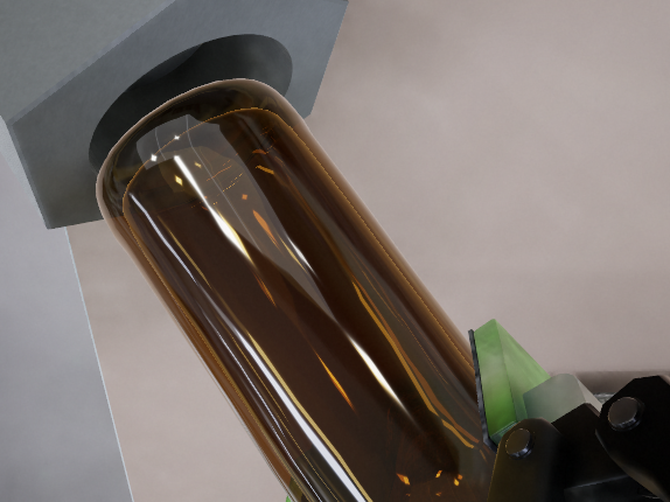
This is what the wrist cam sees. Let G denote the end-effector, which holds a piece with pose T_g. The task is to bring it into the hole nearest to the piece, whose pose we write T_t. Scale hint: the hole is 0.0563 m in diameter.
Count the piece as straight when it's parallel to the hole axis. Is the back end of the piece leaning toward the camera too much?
No
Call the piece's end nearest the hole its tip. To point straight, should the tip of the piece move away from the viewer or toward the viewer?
away
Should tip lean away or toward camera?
away
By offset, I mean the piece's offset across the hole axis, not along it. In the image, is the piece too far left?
Yes
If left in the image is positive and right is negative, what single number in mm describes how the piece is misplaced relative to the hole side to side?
+6 mm
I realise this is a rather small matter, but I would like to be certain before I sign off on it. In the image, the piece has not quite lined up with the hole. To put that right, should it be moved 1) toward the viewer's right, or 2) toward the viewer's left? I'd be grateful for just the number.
1
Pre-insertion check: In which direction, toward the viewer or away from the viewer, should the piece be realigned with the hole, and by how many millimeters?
Toward the viewer, 2 mm
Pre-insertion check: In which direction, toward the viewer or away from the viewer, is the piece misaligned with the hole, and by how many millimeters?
Away from the viewer, 2 mm
